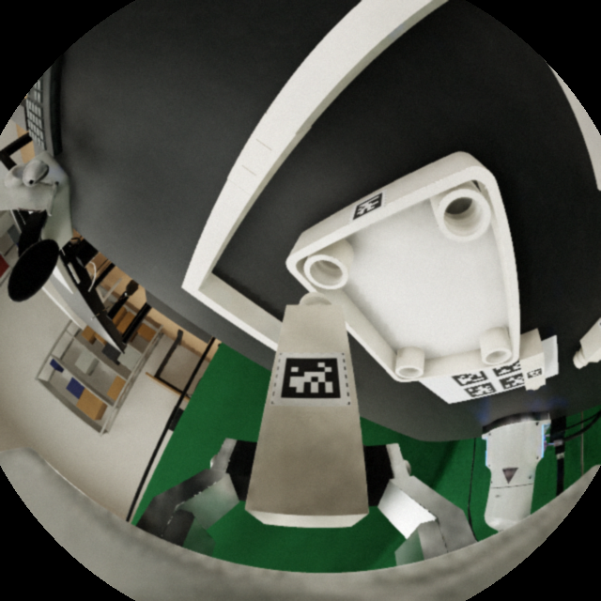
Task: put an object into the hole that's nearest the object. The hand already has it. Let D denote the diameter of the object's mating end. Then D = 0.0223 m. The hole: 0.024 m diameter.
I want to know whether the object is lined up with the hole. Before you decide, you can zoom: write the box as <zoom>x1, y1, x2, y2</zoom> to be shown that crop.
<zoom>210, 230, 420, 440</zoom>
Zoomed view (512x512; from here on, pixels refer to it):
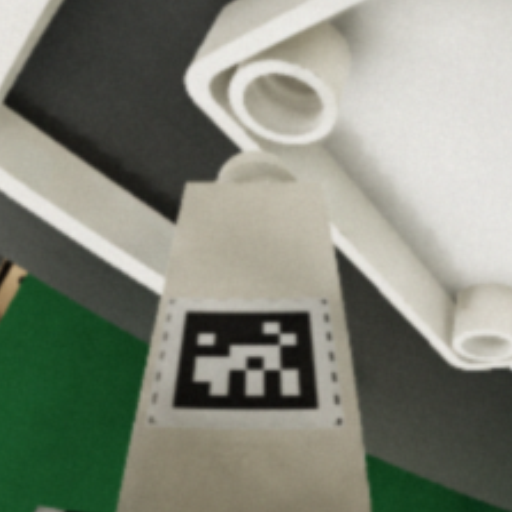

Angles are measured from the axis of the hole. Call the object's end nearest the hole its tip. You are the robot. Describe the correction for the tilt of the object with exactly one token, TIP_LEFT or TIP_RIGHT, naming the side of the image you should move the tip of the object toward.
TIP_RIGHT

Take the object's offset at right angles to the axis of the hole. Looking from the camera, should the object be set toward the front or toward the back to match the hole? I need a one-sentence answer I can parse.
It should be set toward the front.

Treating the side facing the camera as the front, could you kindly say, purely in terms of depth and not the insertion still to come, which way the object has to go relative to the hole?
Toward the front

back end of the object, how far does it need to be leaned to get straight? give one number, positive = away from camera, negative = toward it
+24°

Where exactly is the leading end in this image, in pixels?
[255, 181]

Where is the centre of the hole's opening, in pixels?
[283, 106]

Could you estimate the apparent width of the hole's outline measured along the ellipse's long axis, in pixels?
83

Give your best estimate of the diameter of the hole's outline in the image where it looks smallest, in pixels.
58

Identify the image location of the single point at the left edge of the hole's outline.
[243, 92]

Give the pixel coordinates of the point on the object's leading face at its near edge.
[264, 149]

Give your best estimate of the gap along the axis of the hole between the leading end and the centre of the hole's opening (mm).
25.3

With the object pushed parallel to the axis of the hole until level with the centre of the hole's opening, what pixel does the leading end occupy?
[278, 118]
